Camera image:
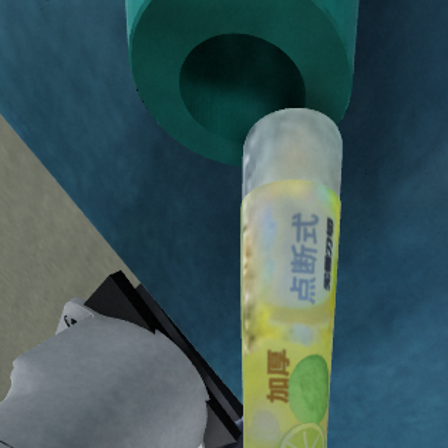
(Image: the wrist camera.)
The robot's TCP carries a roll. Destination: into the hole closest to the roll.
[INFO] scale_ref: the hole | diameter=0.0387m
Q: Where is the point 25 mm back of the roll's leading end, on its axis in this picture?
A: (290, 224)

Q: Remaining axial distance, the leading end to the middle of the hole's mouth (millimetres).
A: 2 mm

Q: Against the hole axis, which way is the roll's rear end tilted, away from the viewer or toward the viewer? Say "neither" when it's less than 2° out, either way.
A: neither

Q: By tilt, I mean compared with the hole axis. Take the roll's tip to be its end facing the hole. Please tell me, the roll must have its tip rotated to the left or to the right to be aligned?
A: To the right.

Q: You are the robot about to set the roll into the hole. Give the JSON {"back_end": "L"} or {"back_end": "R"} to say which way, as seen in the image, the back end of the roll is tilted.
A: {"back_end": "R"}

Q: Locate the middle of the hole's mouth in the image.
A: (243, 99)

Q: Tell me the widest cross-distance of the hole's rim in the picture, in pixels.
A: 130 px

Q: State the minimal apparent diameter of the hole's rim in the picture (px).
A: 107 px

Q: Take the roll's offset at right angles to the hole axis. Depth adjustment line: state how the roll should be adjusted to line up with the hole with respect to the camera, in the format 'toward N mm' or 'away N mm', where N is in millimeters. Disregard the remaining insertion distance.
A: toward 16 mm

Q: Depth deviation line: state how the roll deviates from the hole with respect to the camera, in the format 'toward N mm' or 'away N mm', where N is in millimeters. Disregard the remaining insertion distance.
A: away 16 mm

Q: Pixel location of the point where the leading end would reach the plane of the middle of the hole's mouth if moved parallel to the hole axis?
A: (292, 139)

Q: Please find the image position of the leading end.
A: (292, 145)

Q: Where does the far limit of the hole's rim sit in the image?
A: (246, 144)
